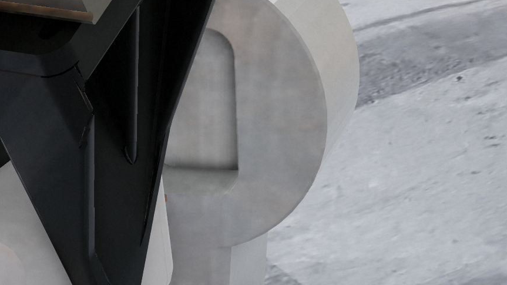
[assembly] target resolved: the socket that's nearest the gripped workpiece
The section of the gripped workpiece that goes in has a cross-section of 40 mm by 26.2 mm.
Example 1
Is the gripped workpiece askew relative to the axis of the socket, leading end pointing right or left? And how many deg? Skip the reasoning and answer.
right, 14°
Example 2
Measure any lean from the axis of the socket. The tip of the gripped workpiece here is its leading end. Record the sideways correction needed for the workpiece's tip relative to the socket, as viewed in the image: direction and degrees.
Left, 14°
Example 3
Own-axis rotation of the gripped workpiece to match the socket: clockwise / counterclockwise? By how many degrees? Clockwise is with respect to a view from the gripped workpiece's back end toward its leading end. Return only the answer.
0°
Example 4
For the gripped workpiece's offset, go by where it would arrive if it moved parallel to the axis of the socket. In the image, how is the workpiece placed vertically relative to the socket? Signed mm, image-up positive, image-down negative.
-5.1 mm
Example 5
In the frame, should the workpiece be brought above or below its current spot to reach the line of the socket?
Above
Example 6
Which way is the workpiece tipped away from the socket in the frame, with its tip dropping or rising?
rising
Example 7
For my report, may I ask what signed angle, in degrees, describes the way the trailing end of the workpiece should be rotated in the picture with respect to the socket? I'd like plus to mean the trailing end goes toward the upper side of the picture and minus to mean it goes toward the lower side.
+9°
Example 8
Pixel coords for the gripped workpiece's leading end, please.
x=154, y=169
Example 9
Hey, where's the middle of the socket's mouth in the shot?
x=178, y=111
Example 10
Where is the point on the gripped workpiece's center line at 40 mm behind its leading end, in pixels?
x=52, y=259
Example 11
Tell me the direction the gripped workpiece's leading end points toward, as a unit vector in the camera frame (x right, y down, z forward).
[0.46, -0.43, 0.78]
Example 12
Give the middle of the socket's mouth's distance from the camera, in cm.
36.8 cm
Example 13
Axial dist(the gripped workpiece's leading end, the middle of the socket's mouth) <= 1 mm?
no
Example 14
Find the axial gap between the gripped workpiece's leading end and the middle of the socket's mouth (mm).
26.0 mm
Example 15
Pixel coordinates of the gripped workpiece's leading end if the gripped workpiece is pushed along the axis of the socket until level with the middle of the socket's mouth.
x=189, y=132
